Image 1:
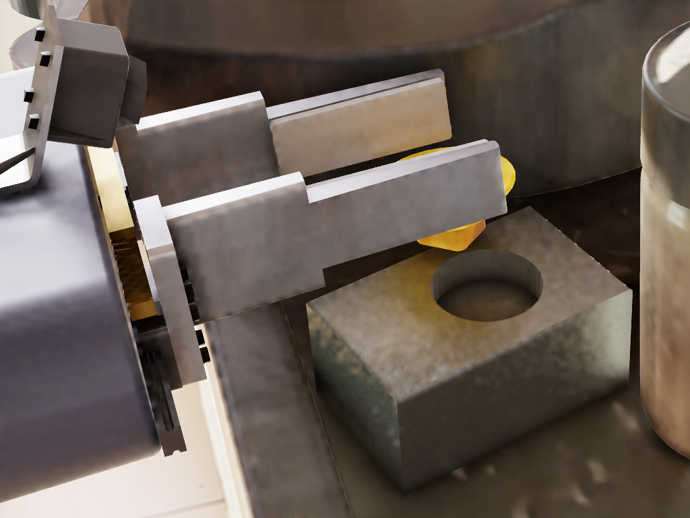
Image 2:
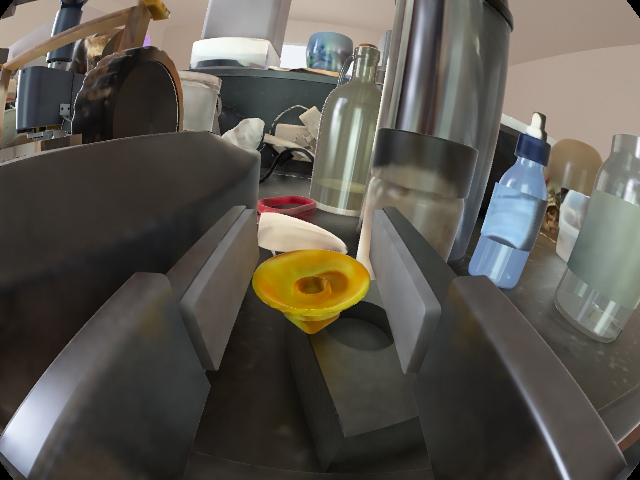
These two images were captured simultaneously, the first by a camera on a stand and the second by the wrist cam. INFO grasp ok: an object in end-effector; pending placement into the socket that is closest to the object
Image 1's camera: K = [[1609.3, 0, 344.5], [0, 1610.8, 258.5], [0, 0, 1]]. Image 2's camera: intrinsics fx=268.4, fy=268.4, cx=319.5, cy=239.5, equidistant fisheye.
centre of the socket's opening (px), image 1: [486, 284]
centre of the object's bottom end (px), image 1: [451, 234]
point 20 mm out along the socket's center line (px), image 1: [484, 223]
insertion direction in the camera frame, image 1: [0.08, 0.78, 0.62]
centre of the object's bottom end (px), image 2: [311, 316]
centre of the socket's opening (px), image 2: [361, 322]
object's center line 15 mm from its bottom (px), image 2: [311, 280]
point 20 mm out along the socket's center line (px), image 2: [374, 277]
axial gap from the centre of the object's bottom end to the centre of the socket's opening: 0.36 cm
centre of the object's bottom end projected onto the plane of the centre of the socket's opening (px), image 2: [310, 323]
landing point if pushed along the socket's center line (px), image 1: [451, 245]
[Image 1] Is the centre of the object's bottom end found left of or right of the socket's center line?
left
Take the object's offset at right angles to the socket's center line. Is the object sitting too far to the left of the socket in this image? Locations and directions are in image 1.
Yes
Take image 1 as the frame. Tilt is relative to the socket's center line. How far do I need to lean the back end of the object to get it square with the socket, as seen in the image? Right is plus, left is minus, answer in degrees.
4°
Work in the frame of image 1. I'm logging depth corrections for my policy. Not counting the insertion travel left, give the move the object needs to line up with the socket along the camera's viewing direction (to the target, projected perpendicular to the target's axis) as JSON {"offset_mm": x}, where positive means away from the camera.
{"offset_mm": -17.2}
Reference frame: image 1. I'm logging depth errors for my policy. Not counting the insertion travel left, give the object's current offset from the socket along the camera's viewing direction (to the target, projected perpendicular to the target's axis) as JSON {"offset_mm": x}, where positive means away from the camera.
{"offset_mm": 17.2}
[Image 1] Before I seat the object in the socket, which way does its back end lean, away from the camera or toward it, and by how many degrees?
Away from the camera, by 7 degrees.
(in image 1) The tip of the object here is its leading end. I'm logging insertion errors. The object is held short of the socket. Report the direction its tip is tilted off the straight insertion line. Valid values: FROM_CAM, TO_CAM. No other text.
TO_CAM
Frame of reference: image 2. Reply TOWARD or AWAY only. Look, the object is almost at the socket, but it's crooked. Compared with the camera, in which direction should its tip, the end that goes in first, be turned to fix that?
TOWARD
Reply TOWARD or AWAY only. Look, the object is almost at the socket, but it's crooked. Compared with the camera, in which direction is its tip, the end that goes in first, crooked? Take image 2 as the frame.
AWAY
